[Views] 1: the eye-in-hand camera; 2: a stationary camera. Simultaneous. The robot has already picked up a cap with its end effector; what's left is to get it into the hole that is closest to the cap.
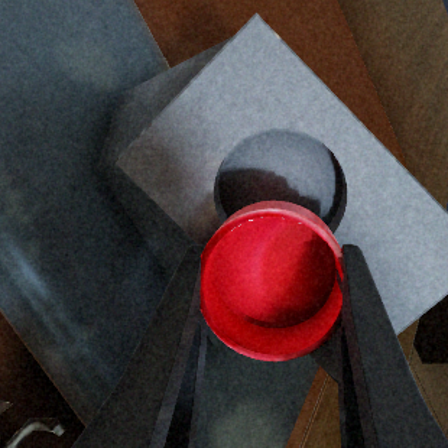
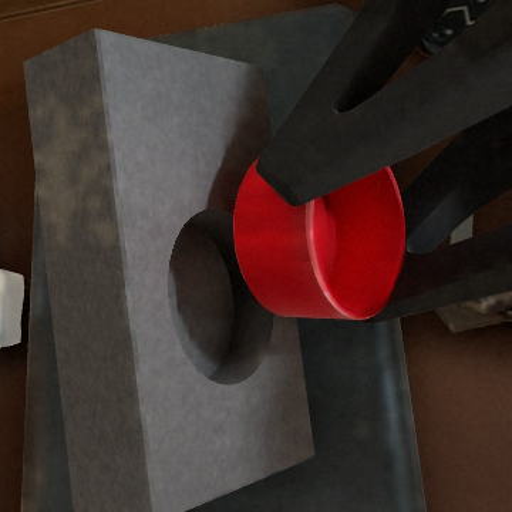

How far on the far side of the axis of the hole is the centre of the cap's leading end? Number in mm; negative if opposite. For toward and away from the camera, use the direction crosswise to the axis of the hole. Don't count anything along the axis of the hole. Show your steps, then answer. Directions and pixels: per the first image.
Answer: The first image: leading end at (274, 266), hole at (279, 195)
The second image: leading end at (282, 233), hole at (224, 295)
Let g be the gap along the axis, d the offset away from the first image's camera, and s the offset to the right in the first image
s ≈ -0.6 mm
In the first image it looks 16.3 mm out along the axis: 0.23 g + 0.97 d + 0.01 s = 16.3
In the second image it looks 11.7 mm out along the axis: 0.82 g + 0.41 d - 0.4 s = 11.7
Solving: g = 6.3 mm, d = 15.3 mm
=> +15.3

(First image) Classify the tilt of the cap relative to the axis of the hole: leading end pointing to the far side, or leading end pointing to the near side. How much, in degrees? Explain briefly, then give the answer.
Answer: If it were straight, the cap would be seen about 21° from end-on
It's seen about 15° from end-on
Its rear end leans 21 - 15 = 6° to the near side, so its leading end points to the far side
=> 6 deg to the far side

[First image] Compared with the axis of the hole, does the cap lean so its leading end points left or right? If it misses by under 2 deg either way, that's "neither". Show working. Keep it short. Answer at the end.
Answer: Leading end at (274, 266)
10 mm back along its center line: (273, 278)
If it were straight, that would be at (273, 283)
The difference has a component of 0.5 px left
At about 4.78 px/mm, that's 0.5 / 4.78 = 0.1 mm
Its rear end leans asin(0.1 / 10) = 1° that way, so its leading end points right
=> neither
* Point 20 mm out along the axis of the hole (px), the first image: (279, 218)
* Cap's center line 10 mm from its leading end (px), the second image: (331, 229)
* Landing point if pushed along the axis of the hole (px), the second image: (253, 238)
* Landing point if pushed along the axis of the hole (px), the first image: (274, 256)

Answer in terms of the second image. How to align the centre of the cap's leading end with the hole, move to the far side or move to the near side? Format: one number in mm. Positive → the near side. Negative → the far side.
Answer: +11.7

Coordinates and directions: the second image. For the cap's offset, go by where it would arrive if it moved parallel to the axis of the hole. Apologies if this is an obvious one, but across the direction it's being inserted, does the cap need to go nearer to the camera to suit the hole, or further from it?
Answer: nearer

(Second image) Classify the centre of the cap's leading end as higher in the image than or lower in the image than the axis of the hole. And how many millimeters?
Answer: 9.8 mm higher

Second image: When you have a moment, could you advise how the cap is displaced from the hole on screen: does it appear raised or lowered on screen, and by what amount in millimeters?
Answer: Raised, 9.8 mm
